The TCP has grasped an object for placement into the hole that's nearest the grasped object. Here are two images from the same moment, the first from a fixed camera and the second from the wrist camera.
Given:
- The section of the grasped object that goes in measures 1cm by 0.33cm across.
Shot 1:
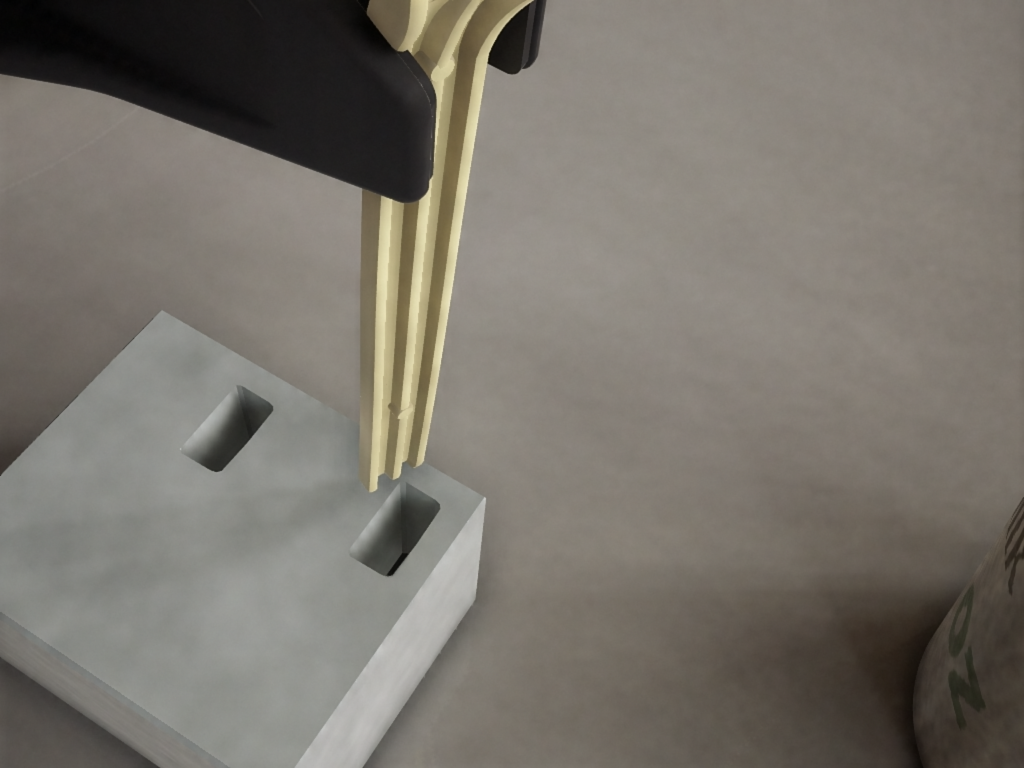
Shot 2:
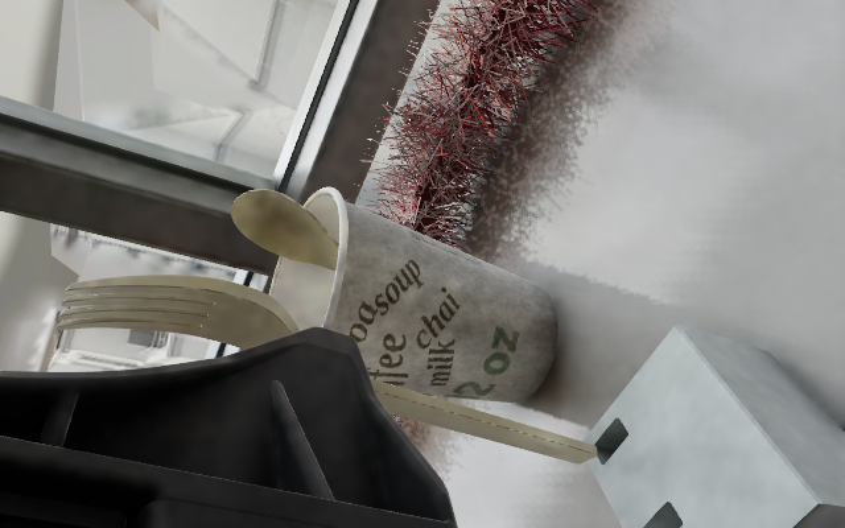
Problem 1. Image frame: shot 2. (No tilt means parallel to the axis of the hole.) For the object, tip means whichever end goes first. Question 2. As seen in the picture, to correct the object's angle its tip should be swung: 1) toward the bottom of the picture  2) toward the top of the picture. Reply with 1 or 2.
2
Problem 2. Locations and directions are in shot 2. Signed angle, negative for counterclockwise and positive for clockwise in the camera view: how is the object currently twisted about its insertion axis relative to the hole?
24°
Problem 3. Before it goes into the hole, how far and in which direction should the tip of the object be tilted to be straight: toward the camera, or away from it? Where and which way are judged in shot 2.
3° away from the camera
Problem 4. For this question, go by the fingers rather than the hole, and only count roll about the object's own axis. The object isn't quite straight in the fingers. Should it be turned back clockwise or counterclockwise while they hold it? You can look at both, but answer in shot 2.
It should be turned back counterclockwise, 24 degrees.
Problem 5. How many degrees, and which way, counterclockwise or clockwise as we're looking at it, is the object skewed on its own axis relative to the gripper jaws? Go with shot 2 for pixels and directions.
24 degrees clockwise
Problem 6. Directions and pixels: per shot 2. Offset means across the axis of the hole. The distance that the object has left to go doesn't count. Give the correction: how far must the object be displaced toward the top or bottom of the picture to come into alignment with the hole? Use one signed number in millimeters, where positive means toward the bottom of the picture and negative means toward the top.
-5 mm
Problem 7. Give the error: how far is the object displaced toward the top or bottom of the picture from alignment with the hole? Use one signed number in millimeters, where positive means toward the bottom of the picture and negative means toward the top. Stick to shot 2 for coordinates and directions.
+5 mm
